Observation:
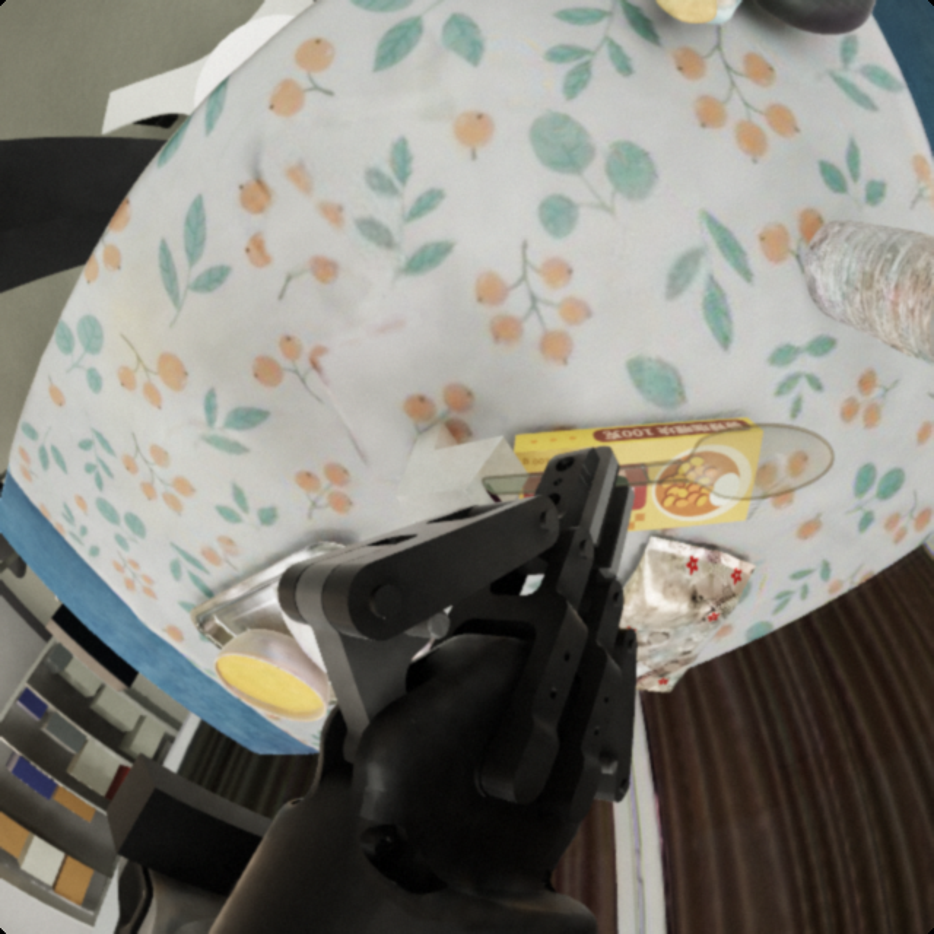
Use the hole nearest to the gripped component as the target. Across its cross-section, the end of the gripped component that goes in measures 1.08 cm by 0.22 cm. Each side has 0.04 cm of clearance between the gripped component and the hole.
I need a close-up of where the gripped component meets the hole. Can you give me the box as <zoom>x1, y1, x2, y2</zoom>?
<zoom>410, 390, 560, 540</zoom>
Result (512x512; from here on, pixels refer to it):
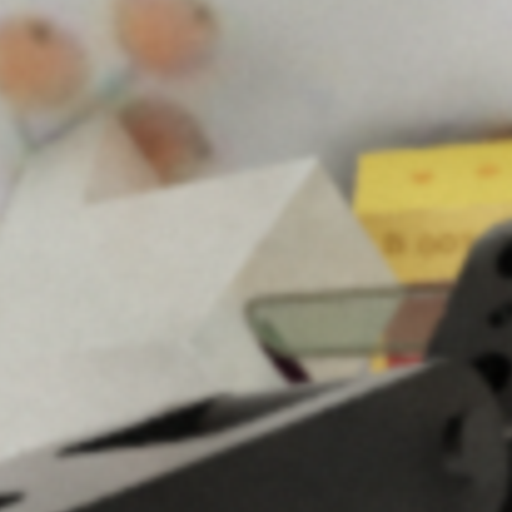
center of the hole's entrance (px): (288, 365)
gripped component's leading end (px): (253, 330)
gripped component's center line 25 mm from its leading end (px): (411, 317)
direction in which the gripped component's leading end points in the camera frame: [-0.68, 0.09, 0.72]

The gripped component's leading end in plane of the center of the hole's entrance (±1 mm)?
yes
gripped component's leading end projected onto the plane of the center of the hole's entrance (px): (252, 330)

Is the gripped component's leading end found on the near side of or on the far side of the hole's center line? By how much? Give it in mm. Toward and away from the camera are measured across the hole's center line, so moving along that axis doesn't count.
near side, 6 mm

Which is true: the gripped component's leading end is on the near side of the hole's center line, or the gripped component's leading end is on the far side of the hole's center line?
near side
